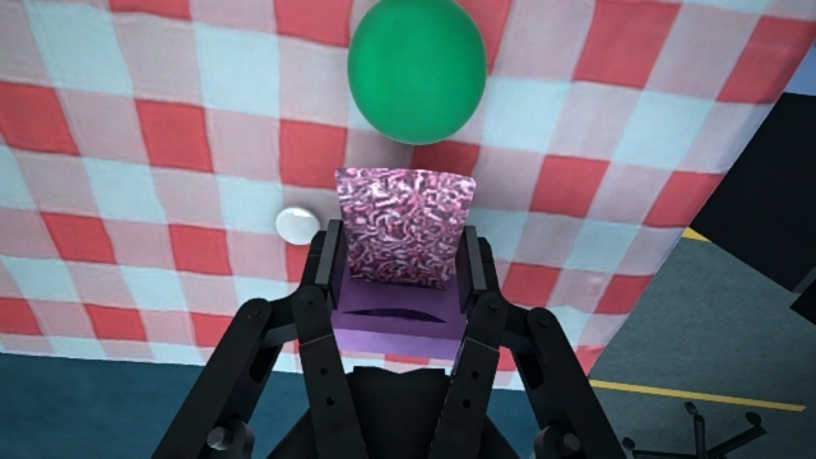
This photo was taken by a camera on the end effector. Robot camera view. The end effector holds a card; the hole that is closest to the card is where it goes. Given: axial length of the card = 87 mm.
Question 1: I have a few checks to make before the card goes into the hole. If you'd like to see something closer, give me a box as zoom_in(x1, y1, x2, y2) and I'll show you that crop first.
zoom_in(290, 160, 470, 340)
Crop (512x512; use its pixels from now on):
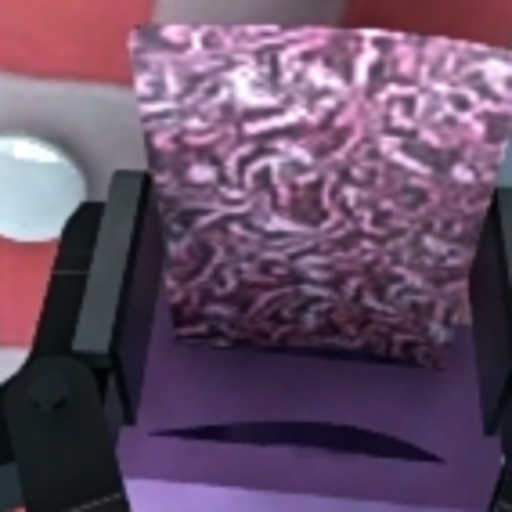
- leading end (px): (309, 351)
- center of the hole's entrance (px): (308, 344)
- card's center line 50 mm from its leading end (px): (319, 200)
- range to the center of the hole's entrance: 20.0 cm
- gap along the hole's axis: 1.4 mm
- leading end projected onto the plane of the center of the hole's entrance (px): (309, 355)
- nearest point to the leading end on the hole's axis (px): (308, 340)

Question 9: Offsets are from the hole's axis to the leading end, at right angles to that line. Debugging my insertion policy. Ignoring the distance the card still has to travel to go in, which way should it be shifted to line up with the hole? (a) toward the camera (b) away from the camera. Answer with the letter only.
b

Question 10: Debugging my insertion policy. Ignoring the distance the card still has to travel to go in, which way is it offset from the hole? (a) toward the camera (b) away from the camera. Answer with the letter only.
a

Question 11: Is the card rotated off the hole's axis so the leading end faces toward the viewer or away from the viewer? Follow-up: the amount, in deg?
0°

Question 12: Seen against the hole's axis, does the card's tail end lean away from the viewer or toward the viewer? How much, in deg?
0°

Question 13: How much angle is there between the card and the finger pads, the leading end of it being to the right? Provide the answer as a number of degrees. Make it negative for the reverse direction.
0
